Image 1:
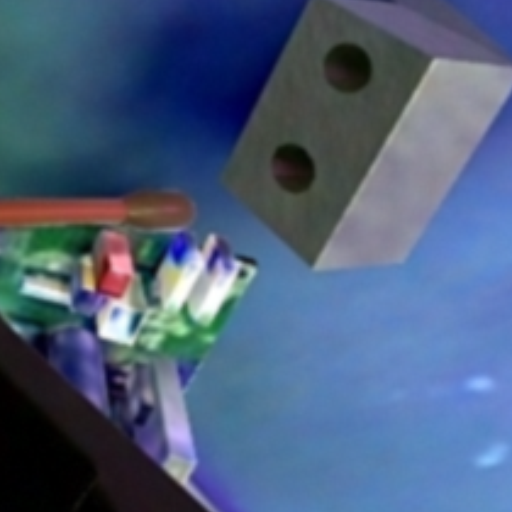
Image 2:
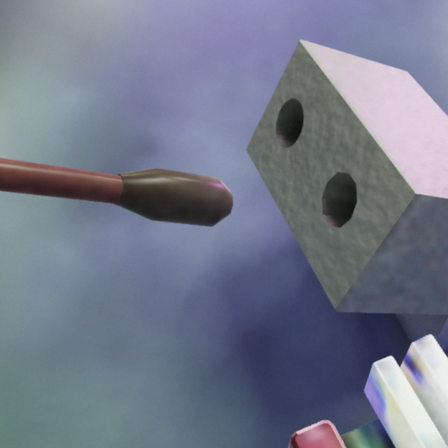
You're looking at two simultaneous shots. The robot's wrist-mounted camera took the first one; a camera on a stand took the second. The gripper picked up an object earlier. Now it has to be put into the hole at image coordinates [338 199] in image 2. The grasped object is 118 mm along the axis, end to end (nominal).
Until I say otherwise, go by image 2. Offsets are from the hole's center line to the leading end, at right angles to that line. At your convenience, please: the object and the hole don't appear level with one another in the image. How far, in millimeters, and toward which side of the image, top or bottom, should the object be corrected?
Toward the top, 3.7 mm
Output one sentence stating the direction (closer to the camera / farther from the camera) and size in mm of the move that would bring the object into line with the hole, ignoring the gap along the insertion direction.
Move it 9.4 mm farther from the camera.
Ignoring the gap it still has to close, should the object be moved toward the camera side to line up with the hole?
No
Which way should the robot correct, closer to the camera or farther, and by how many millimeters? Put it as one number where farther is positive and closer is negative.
+9.4 mm
